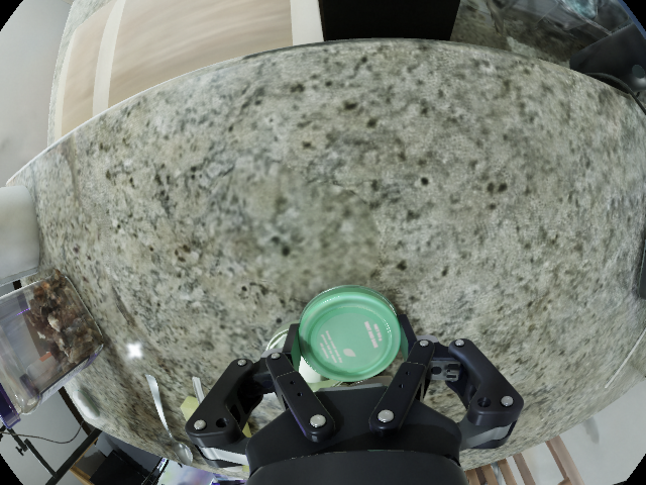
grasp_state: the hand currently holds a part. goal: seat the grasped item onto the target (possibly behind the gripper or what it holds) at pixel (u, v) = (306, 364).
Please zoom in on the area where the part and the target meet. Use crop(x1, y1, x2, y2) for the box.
crop(220, 200, 480, 460)
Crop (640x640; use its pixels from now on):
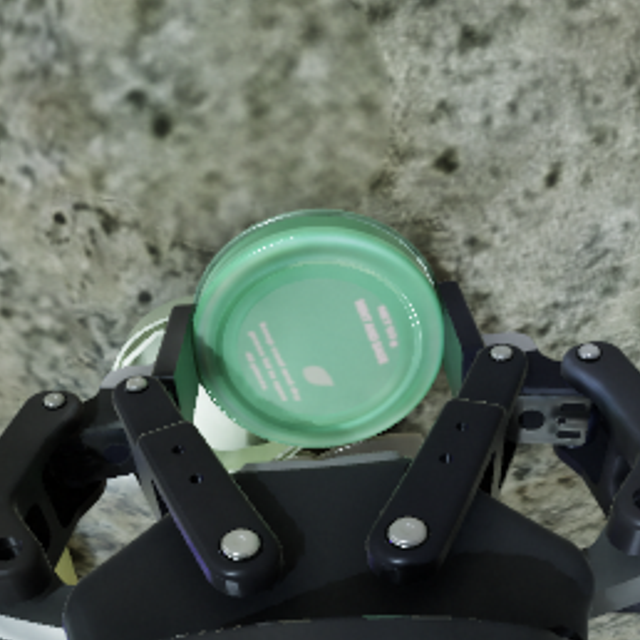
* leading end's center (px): (317, 326)
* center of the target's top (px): (213, 404)
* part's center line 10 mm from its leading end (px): (318, 344)
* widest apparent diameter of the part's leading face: 251 px
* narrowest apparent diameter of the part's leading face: 216 px
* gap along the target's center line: 3.1 mm
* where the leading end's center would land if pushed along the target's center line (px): (317, 320)
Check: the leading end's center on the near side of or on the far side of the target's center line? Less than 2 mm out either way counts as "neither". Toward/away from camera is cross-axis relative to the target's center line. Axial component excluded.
near side
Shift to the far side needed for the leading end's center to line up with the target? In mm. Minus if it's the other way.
35.5
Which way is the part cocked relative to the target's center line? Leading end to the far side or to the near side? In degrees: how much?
far side, 1.6°
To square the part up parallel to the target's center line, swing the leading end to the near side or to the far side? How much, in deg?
near side, 1.6°
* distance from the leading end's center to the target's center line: 45.5 mm
